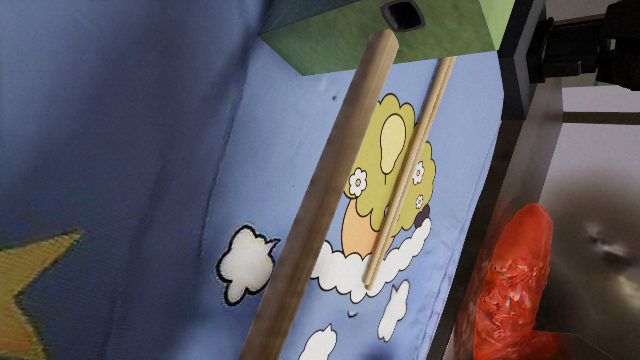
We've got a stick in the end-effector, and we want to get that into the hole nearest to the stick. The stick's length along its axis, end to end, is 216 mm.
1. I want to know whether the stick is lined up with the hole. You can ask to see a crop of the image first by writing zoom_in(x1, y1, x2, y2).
zoom_in(300, 0, 480, 180)
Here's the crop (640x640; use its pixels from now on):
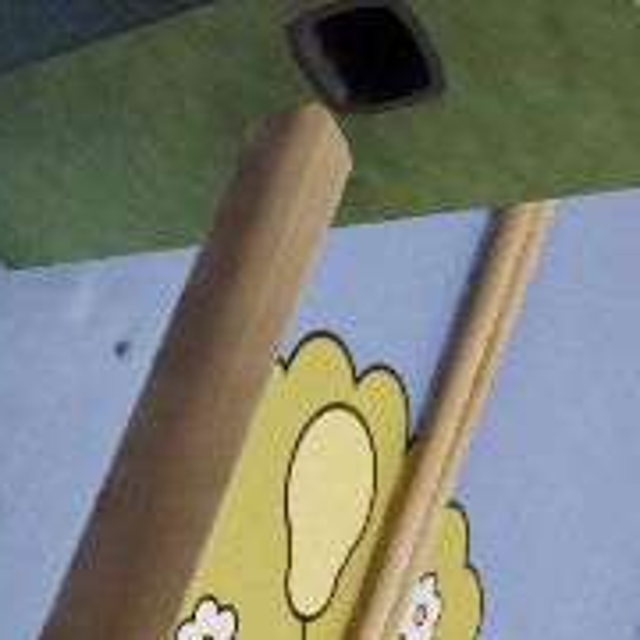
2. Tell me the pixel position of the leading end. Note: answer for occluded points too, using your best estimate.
[305, 134]
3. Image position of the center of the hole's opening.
[364, 59]
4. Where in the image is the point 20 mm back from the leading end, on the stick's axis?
[212, 368]
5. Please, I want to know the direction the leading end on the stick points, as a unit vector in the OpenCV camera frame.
[0.36, -0.90, 0.25]
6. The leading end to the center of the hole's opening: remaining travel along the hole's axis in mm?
9.9 mm
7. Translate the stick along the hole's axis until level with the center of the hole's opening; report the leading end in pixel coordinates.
[351, 19]
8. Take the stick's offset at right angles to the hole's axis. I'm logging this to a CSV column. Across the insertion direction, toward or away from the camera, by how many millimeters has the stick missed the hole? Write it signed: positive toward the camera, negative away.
3.2
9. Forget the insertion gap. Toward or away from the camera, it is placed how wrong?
Too much toward the camera
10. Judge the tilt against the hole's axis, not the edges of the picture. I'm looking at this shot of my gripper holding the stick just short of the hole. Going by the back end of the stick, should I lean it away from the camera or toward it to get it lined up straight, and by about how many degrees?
Away from the camera, 6°
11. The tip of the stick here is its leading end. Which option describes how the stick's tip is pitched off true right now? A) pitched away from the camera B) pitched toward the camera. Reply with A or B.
A
